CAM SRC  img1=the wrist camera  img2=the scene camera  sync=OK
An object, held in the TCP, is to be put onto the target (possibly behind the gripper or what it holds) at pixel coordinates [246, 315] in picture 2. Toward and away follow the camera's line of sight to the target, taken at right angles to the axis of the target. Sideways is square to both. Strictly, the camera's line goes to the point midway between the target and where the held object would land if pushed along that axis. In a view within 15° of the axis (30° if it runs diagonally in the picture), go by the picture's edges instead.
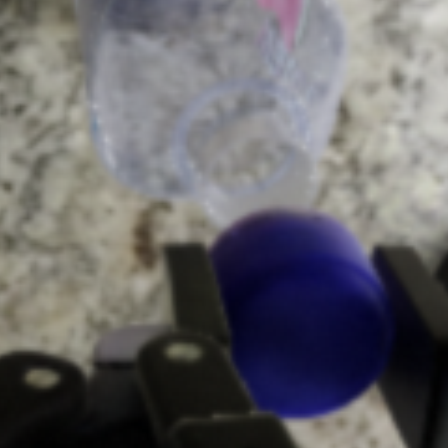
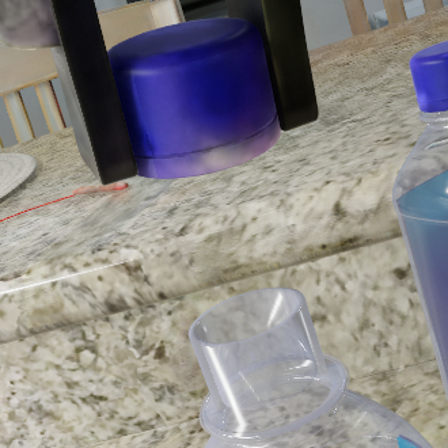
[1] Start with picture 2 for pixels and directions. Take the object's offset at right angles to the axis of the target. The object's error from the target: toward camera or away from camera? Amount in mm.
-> Away from camera, 2 mm.

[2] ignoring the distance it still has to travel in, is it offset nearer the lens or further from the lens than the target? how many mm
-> further from the lens, 2 mm

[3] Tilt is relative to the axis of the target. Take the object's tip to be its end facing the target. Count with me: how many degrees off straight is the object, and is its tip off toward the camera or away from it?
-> 7 degrees, away from the camera.

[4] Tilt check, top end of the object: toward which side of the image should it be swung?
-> Left

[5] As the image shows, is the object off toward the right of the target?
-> Yes

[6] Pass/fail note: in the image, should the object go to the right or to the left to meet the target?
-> To the left
